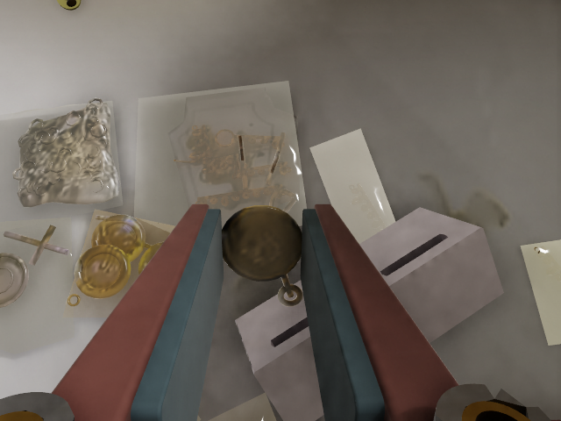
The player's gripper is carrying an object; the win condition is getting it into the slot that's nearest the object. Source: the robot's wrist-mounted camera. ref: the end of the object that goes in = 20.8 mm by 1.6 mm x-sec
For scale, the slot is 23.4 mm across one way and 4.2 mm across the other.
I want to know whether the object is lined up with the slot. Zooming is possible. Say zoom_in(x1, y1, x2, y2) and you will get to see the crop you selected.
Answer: zoom_in(200, 201, 420, 421)
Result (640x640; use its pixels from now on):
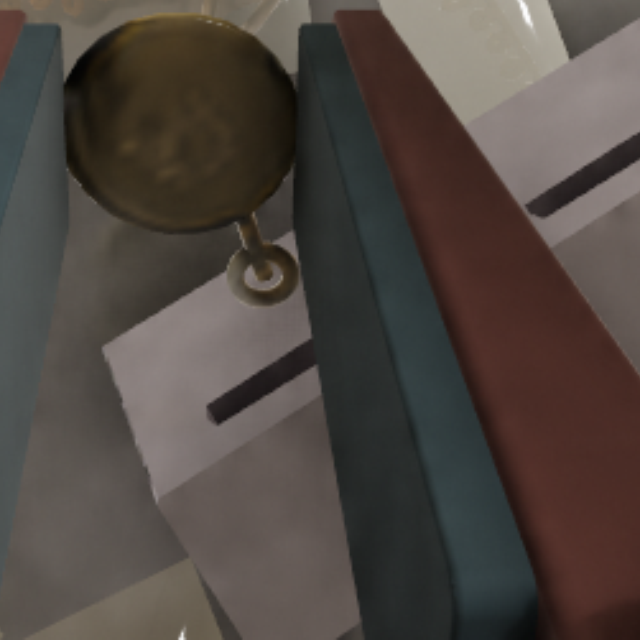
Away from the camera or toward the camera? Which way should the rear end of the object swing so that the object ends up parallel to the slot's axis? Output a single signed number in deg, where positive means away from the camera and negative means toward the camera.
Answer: 4
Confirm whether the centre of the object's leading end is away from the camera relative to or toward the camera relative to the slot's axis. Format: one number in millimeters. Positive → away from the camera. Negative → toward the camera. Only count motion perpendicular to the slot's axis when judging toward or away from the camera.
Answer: -2.9
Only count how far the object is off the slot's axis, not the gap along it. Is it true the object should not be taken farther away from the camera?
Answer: No
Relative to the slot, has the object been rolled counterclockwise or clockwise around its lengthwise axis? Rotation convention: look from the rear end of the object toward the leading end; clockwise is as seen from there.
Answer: clockwise
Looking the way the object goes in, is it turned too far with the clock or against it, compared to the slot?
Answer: With it
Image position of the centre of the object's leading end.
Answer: (278,302)
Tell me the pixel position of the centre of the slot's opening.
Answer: (309,353)
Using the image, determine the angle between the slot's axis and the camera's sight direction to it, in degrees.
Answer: 56°
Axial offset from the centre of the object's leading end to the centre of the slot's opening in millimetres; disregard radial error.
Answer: 8.5 mm
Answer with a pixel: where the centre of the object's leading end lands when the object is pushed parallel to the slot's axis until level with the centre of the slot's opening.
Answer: (315,370)
